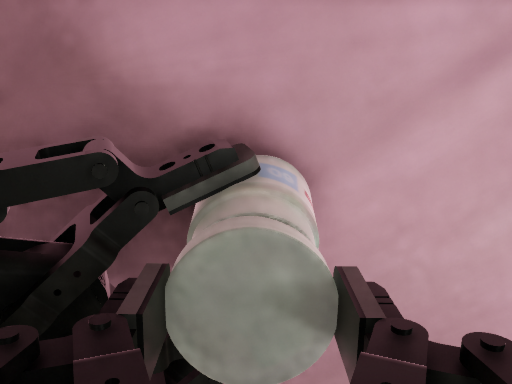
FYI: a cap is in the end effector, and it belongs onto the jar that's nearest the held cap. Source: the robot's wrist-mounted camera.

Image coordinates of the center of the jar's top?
[251, 269]
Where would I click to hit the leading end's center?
[250, 292]
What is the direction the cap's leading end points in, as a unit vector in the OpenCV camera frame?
[0.01, -0.24, 0.97]
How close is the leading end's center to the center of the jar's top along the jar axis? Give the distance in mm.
8 mm
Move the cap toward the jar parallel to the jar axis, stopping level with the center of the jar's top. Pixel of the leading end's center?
[251, 277]
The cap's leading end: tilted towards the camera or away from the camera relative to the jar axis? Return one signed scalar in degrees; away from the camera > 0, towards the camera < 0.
13
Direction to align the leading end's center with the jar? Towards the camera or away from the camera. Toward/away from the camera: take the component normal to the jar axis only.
towards
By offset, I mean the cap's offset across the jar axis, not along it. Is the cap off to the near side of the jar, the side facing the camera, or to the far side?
far
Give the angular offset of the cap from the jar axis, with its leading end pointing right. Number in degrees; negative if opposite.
0
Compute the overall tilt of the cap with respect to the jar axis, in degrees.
13°
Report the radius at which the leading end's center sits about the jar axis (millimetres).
4 mm
